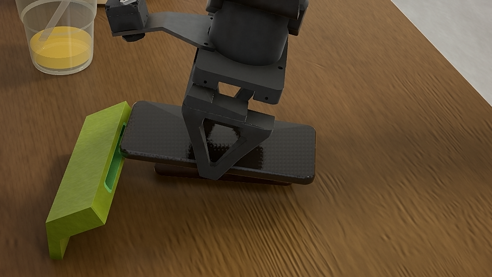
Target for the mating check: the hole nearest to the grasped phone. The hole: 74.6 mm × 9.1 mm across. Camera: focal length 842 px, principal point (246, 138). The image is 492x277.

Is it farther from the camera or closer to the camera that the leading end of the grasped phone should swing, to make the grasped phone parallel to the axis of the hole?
farther

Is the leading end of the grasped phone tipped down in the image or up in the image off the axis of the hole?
up

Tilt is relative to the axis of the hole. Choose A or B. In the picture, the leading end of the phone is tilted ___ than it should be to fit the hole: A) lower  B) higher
B

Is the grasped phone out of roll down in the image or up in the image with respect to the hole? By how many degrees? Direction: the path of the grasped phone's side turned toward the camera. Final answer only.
up, 2°

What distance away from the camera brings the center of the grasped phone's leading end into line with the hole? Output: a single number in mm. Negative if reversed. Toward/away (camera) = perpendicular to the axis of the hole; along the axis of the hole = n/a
-28.8

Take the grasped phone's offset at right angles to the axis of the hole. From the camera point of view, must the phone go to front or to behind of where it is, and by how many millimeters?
To front, 28.8 mm

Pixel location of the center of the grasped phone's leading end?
(126, 127)

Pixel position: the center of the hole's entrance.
(117, 156)

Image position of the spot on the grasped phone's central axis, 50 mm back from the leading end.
(186, 136)

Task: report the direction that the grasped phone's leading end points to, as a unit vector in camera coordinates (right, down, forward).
[-0.99, -0.15, -0.01]

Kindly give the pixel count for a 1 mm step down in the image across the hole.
1.3

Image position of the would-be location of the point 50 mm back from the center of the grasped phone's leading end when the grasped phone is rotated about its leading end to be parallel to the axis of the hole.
(179, 106)

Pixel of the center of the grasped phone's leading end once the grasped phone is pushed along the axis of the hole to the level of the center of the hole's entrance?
(124, 127)
